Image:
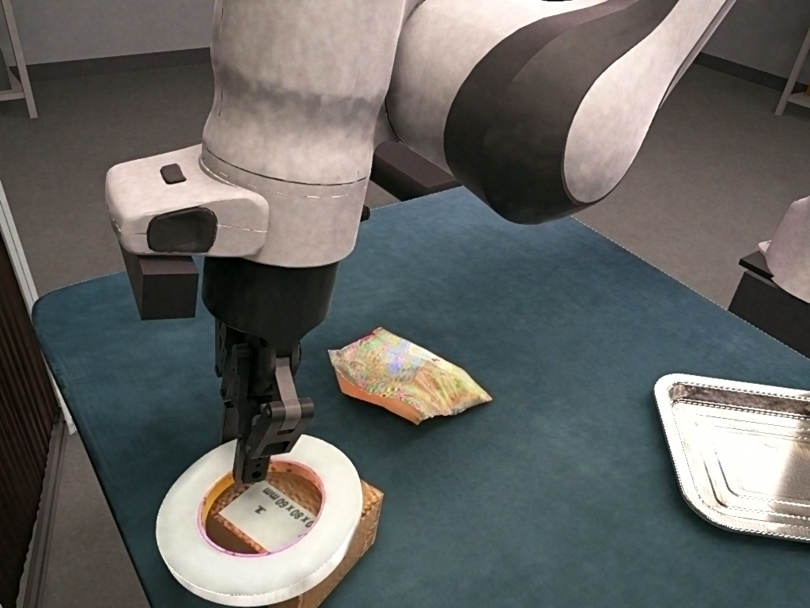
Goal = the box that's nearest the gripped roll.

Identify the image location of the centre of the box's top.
(280, 491)

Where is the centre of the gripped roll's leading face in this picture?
(265, 514)

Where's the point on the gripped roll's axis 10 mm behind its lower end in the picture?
(264, 504)

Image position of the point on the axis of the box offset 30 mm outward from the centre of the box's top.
(279, 461)

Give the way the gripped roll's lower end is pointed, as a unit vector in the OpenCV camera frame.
[-0.01, 0.82, 0.57]

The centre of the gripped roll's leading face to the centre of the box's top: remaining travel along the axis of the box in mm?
12 mm

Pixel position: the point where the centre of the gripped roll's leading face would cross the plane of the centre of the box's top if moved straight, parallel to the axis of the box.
(266, 525)

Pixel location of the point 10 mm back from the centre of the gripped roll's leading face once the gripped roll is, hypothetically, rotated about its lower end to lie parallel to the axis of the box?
(265, 504)

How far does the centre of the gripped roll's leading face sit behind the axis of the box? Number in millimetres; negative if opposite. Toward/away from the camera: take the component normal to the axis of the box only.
-26

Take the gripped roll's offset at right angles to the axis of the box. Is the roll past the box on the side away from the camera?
No

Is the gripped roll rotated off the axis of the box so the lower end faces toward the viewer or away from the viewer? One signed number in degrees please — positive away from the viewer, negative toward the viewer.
-1

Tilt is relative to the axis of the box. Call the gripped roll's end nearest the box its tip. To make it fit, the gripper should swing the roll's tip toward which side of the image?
Left

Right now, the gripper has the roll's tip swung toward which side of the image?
Right

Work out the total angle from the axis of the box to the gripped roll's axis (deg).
4°
